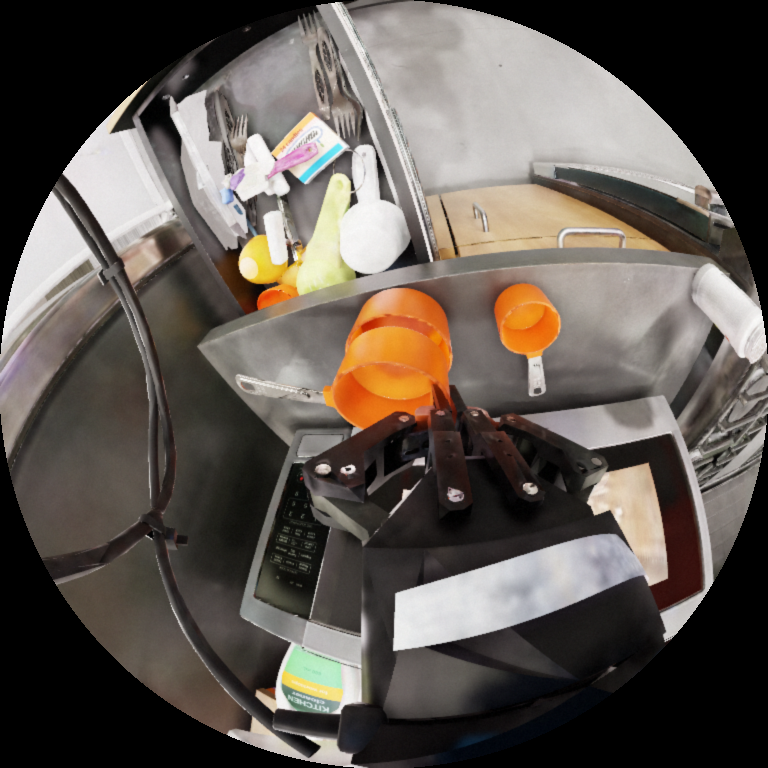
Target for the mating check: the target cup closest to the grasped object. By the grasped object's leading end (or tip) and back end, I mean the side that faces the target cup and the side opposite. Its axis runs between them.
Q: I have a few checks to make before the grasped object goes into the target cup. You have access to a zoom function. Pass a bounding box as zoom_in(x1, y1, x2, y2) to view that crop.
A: zoom_in(250, 200, 500, 450)
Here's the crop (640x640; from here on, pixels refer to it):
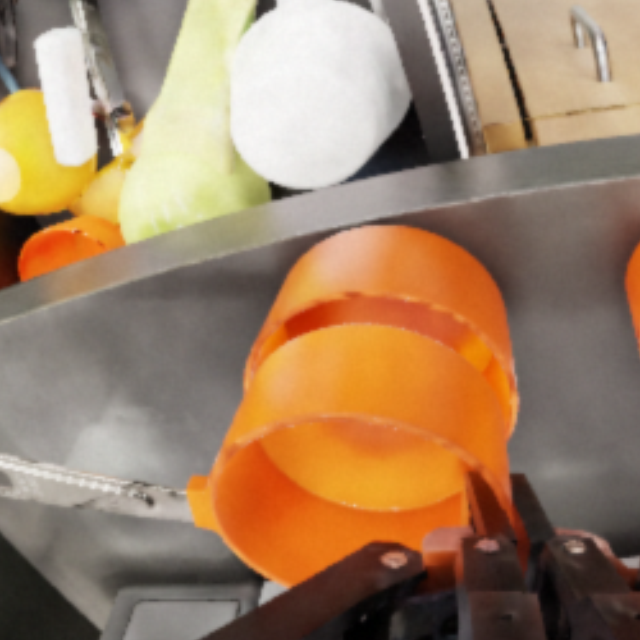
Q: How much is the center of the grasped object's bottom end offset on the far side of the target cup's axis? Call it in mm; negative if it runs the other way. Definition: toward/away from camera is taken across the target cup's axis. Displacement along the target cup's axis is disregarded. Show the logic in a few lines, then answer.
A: Leading end at (373, 427), target cup at (378, 407)
Gap along the axis ≈ 28.2 mm
Pushed straight in, it lands at (383, 361)
Its miss has a component of 46.4 px towards the camera
Scale that way ≈ 2.42 px/mm
Offset = 46.4 / 2.42 = 19.2 mm
Final answer: -19.2
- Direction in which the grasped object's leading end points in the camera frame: [0.14, -0.74, 0.66]
